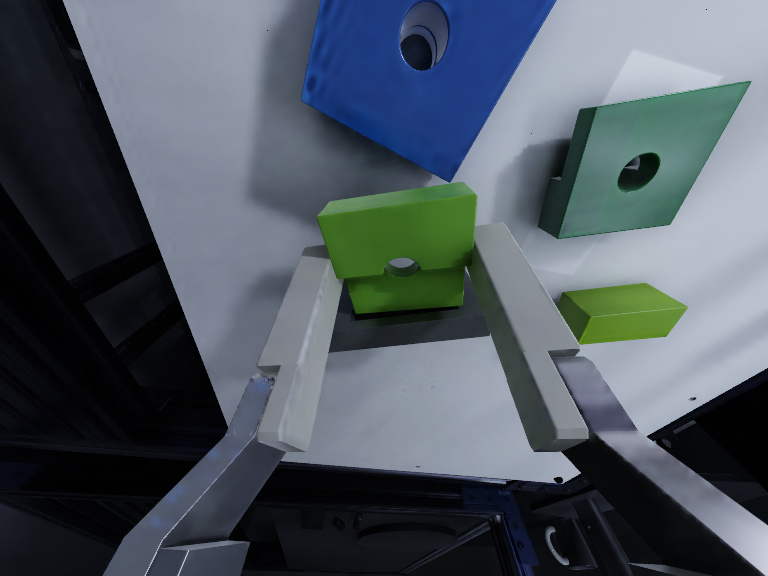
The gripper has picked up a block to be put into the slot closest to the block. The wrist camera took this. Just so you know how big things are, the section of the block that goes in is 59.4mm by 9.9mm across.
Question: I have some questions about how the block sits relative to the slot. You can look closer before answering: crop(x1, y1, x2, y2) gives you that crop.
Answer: crop(290, 160, 520, 390)
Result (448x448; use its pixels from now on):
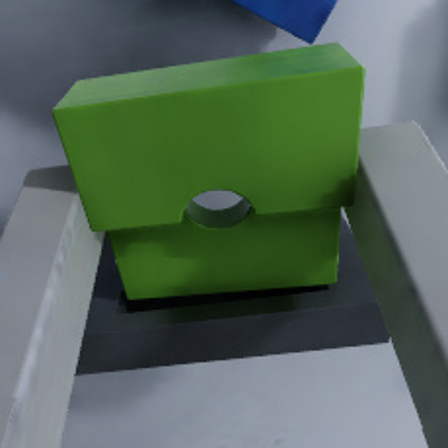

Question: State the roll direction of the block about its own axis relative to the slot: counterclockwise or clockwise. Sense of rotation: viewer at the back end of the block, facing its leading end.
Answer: Clockwise

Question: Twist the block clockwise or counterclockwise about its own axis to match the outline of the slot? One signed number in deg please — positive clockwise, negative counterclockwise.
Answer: -3

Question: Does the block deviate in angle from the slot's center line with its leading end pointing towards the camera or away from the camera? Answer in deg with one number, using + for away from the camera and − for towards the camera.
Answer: 2

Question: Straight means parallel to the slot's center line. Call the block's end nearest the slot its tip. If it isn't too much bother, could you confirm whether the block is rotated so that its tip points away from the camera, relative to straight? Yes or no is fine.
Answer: Yes

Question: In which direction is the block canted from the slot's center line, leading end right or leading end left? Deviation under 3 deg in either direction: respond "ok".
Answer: ok

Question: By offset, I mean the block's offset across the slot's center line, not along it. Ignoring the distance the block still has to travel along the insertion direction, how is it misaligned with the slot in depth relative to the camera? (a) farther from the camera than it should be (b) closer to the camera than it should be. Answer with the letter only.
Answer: a

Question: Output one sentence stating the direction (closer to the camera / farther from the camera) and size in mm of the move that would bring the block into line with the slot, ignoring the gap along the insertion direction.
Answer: Move it 2.2 mm closer to the camera.
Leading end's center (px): (228, 281)
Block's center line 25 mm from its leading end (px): (219, 208)
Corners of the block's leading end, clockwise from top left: (132, 278), (329, 261), (337, 284), (127, 300)
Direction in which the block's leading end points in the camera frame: [0.15, 0.80, 0.58]
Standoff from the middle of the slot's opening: 1.4 mm
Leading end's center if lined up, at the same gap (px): (218, 287)
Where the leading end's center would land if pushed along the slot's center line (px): (228, 284)
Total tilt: 2 deg
